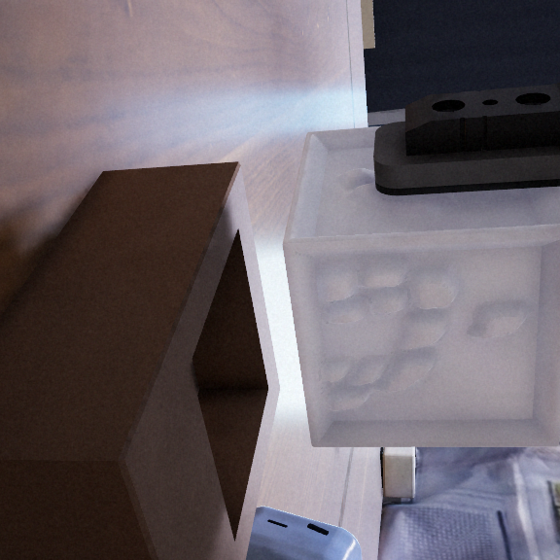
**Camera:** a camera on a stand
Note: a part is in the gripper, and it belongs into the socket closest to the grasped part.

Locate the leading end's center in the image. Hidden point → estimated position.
(308, 283)
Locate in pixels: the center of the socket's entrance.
(236, 378)
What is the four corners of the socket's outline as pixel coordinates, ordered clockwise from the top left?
(238, 227), (268, 388), (234, 542), (189, 365)
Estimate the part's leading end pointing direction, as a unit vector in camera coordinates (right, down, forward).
[-0.98, 0.04, 0.20]
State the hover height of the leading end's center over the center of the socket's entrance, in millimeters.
19.8 mm
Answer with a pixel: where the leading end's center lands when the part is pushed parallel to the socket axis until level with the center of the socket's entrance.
(226, 286)
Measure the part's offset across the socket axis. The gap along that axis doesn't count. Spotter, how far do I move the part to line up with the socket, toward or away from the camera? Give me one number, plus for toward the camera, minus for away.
-8.2 mm
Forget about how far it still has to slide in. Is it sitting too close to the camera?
Yes
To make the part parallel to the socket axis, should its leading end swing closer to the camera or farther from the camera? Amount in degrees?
farther, 1°
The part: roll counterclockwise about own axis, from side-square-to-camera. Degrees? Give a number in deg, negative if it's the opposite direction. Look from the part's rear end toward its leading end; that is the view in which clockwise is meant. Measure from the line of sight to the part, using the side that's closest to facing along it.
33
